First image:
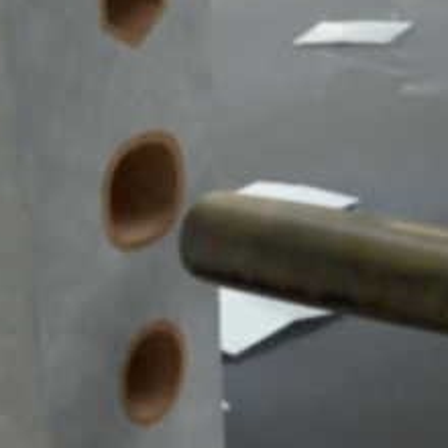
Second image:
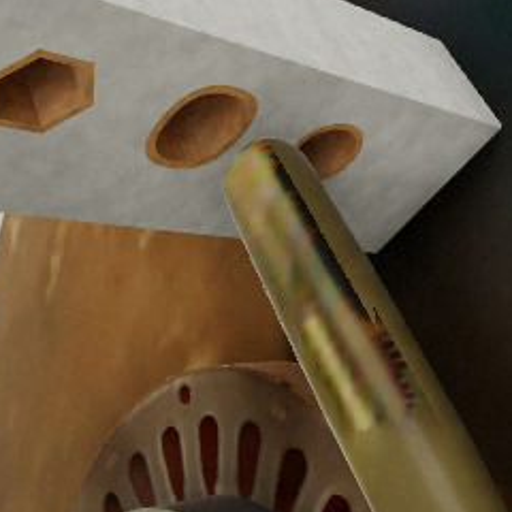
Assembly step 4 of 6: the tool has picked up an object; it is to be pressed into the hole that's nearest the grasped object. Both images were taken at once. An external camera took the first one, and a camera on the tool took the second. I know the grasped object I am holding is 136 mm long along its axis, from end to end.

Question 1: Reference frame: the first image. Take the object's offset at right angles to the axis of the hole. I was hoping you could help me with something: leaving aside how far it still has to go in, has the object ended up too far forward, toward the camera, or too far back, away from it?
back
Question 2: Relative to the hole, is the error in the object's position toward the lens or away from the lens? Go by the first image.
Away from the lens
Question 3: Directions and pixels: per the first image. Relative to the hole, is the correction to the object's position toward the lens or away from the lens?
Toward the lens
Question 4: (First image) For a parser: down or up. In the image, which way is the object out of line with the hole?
down
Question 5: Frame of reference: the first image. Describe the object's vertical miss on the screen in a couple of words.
Too far down
